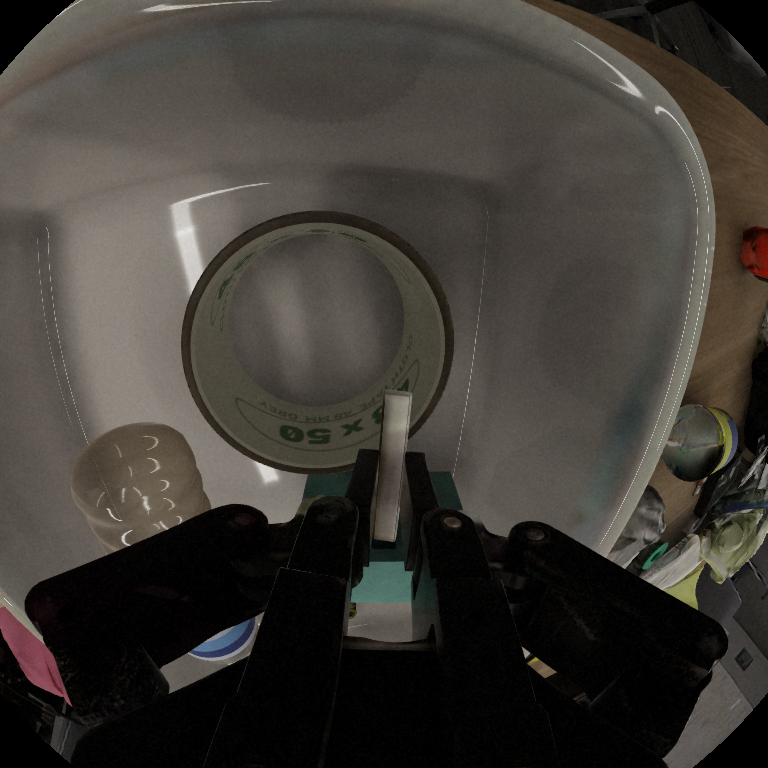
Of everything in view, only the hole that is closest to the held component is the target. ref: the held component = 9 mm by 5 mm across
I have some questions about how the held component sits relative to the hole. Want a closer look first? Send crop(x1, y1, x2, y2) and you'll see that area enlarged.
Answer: crop(320, 440, 430, 550)
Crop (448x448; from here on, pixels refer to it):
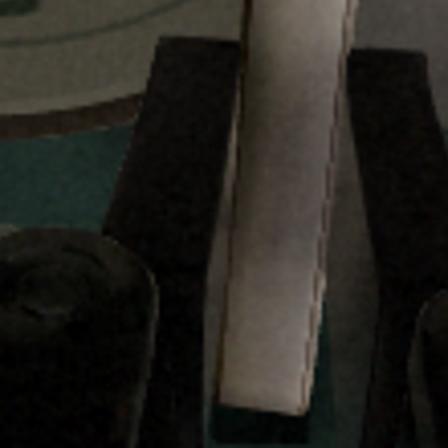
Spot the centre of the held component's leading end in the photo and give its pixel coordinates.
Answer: [262, 396]
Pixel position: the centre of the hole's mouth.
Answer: [262, 419]
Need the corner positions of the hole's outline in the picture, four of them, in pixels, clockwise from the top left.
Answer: [209, 396], [312, 396], [316, 443], [210, 443]
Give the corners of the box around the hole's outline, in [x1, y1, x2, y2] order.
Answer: [209, 396, 316, 443]
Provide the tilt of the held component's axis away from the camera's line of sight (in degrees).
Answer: 48.9
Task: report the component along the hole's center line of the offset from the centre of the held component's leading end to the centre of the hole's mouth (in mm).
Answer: 5.5
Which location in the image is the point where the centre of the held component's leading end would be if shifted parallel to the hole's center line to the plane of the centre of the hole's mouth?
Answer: [259, 432]
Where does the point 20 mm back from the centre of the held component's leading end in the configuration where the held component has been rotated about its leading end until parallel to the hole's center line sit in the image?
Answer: [274, 247]
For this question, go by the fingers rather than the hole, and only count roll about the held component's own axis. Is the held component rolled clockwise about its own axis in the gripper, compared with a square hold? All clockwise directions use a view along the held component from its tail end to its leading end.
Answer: Yes
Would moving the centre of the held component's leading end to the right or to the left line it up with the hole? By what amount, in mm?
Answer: 0.2 mm right
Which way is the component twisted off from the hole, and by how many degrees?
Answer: Clockwise, 10.9°
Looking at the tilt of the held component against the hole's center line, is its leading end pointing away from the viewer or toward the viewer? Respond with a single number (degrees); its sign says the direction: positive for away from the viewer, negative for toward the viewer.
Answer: -7.6
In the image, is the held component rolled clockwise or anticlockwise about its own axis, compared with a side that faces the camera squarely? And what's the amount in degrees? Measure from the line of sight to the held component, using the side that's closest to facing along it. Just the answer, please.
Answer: 4.3° clockwise
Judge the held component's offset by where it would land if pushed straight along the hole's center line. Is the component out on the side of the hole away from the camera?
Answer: No
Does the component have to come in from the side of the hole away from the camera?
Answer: No
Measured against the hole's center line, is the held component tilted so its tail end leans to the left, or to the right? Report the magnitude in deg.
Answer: 0.8° right
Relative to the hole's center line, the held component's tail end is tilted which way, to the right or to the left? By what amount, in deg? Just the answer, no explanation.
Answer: 0.8° right
